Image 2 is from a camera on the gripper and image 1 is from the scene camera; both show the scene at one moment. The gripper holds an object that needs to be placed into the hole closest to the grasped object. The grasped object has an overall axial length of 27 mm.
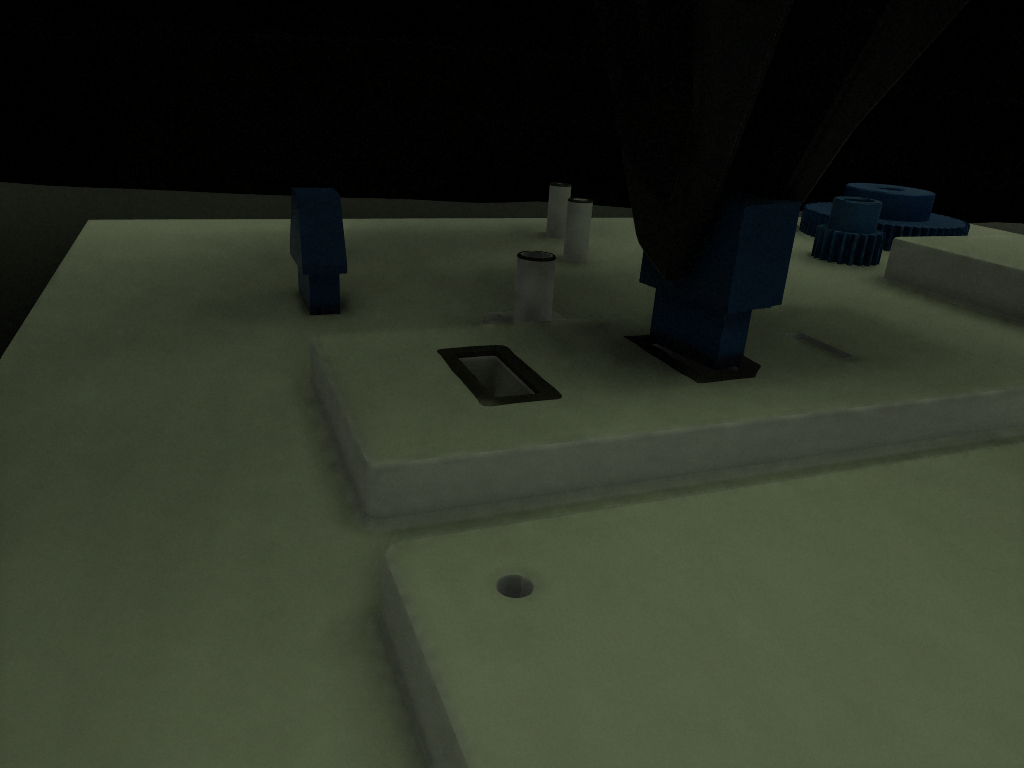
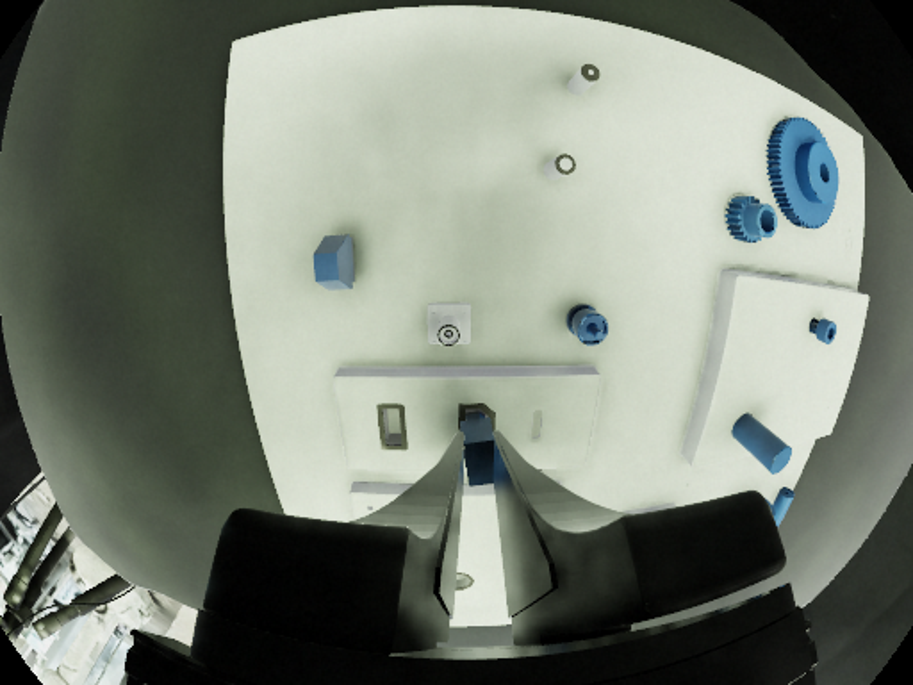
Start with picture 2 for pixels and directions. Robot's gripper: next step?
It's lined up and straight, so slide it straight in.
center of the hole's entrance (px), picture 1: (696, 354)
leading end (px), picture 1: (697, 351)
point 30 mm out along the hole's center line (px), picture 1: (725, 175)
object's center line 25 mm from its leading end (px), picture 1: (719, 204)
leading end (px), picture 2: (477, 427)
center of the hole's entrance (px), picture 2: (476, 427)
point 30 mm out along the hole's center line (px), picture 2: (480, 469)
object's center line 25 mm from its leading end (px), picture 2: (480, 461)
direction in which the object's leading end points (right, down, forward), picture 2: [0.00, -0.32, 0.95]
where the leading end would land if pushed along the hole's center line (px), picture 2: (477, 426)
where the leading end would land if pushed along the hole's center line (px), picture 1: (697, 354)
